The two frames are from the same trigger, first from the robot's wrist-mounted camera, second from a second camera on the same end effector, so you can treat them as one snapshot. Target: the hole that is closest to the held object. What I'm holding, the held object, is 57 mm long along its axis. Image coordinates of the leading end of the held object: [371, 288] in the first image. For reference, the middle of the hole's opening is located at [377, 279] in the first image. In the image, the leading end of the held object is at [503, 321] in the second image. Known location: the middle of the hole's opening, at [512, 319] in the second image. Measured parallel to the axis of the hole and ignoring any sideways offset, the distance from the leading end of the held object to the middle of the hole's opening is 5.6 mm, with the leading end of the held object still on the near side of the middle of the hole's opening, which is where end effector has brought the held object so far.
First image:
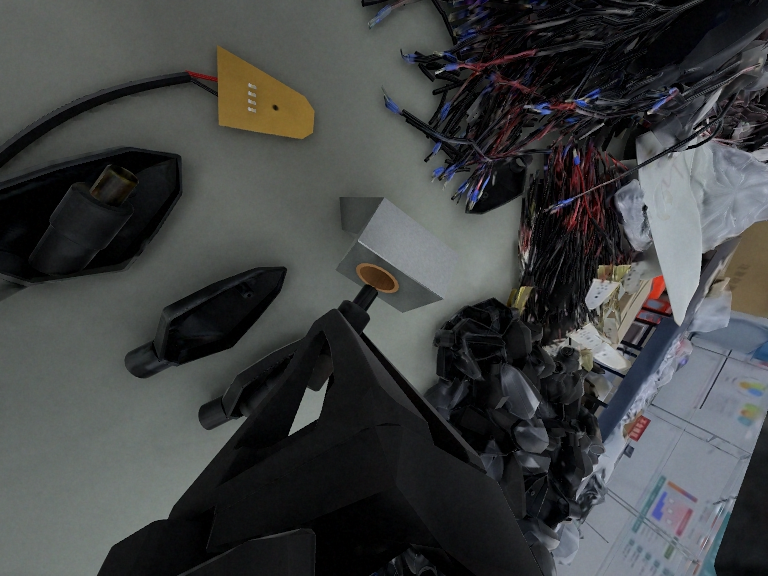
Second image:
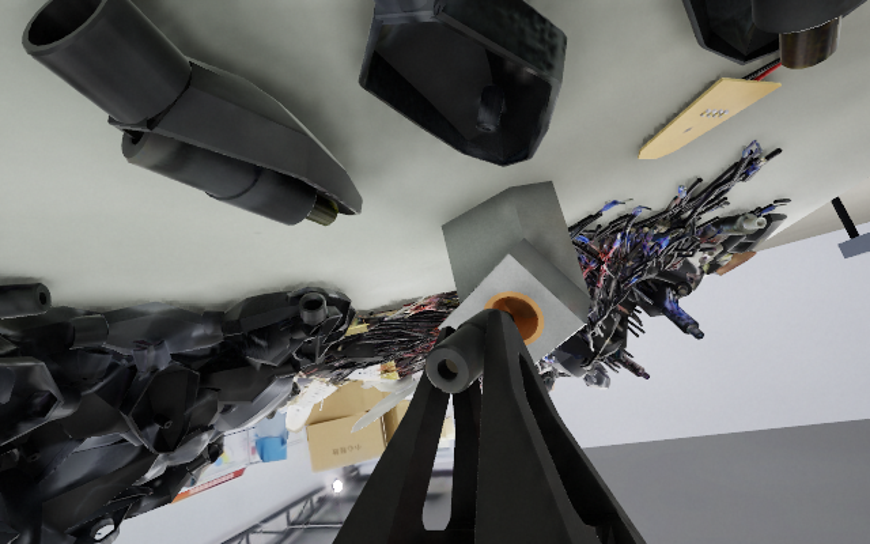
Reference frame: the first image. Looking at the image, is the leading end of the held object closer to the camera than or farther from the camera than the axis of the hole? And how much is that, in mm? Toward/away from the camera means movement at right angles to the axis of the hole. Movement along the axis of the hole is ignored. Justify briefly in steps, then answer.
The first image: leading end at [371, 288], hole at [377, 279]
The second image: leading end at [503, 321], hole at [512, 319]
Let g be the gap along the axis, d the offset away from the first image's camera, and s the offset to the right in the first image
s ≈ -0.1 mm
In the first image it looks 6.2 mm out along the axis: 0.89 g + 0.45 d = 6.2
In the second image it looks -2.6 mm across the axis (right is positive): -1.0 d - 0.02 s = -2.6
Solving: g = 5.7 mm, d = 2.6 mm
Final answer: Farther, 2.6 mm

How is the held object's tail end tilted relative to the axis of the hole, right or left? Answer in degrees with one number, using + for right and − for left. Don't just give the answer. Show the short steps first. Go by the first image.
Leading end at [371, 288]
50 mm back along its center line: [314, 370]
If it were straight, that would be at [325, 377]
The difference has a component of 13.1 px left
At about 2.14 px/mm, that's 13.1 / 2.14 = 6.1 mm
Its tail end leans asin(6.1 / 50) = 7° that way, so its leading end points right
Final answer: -7

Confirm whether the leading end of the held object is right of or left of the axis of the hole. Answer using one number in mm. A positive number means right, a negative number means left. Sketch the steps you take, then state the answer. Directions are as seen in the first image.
Leading end at [371, 288], hole at [377, 279]
Gap along the axis ≈ 5.6 mm
Pushed straight in, it lands at [375, 280]
Its miss has a component of 0.3 px left
Scale that way ≈ 1.8 px/mm
Offset = 0.3 / 1.8 = 0.2 mm
Final answer: -0.2

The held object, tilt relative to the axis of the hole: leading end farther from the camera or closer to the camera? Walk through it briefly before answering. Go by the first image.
If it were straight, the held object would be seen about 66° from end-on
It's seen about 72° from end-on
Its tail end leans 72 - 66 = 6° farther from the camera, so its leading end points closer to the camera
Final answer: Closer
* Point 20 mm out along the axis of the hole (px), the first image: [361, 309]
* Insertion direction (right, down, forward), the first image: [0.40, -0.81, 0.43]
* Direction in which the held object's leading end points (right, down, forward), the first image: [0.53, -0.78, 0.35]
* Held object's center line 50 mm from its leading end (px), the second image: [456, 361]
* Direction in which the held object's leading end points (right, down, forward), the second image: [0.45, -0.12, 0.89]
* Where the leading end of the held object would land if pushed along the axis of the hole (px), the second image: [507, 316]
